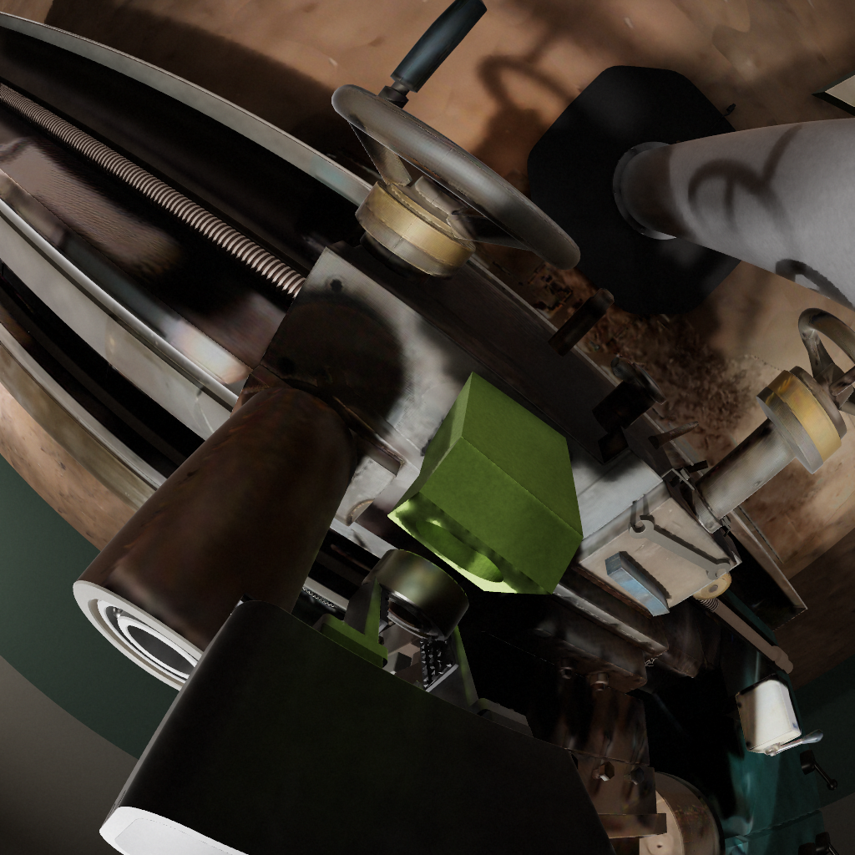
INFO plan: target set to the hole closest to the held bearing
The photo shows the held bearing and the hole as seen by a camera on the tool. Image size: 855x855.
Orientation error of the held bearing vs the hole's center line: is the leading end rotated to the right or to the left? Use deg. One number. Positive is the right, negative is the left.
-1
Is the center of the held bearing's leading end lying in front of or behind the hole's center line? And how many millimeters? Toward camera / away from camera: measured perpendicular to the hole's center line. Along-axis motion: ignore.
Hard to tell from this view: probably between 12.0 mm in front and 2.0 mm in front. A closer look or another angle would help.
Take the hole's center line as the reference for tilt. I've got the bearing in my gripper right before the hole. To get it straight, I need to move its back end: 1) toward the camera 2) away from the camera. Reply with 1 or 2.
2
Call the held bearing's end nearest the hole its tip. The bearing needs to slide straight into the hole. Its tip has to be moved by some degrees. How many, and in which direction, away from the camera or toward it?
12 degrees, toward the camera.
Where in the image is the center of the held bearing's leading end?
(426, 580)
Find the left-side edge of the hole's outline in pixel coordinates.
(415, 523)
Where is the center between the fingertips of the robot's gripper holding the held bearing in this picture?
(403, 610)
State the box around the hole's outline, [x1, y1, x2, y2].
[415, 520, 503, 582]
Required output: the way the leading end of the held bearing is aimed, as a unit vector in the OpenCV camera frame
[0.54, -0.60, 0.59]
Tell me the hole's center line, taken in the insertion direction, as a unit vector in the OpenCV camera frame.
[0.58, -0.70, 0.41]
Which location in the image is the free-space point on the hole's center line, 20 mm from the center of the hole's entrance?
(436, 583)
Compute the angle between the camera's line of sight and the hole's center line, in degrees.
77
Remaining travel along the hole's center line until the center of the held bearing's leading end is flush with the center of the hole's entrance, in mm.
22.2 mm
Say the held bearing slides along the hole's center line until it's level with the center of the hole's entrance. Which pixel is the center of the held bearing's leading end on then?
(451, 546)
